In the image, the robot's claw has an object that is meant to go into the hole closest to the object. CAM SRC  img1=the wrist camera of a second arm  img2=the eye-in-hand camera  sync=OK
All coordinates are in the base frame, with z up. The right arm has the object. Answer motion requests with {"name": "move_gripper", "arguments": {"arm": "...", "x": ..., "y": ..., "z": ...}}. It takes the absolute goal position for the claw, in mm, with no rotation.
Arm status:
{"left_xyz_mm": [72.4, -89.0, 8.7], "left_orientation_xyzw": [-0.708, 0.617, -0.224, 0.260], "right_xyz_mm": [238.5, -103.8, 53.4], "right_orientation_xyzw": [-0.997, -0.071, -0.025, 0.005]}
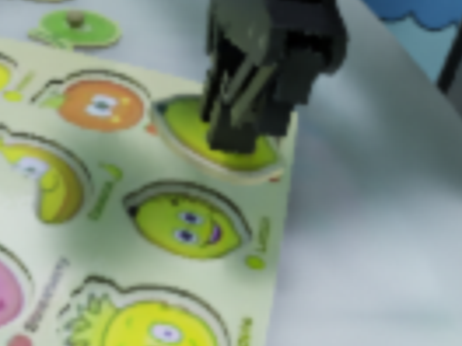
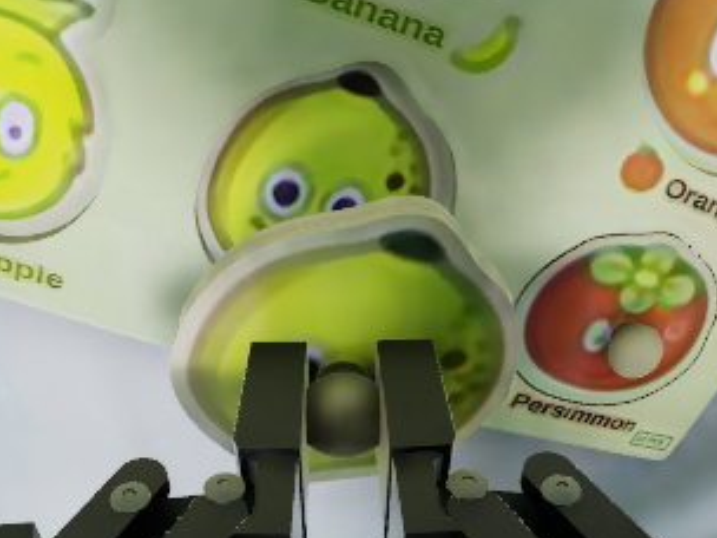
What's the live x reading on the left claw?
72.4
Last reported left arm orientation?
[-0.708, 0.617, -0.224, 0.260]
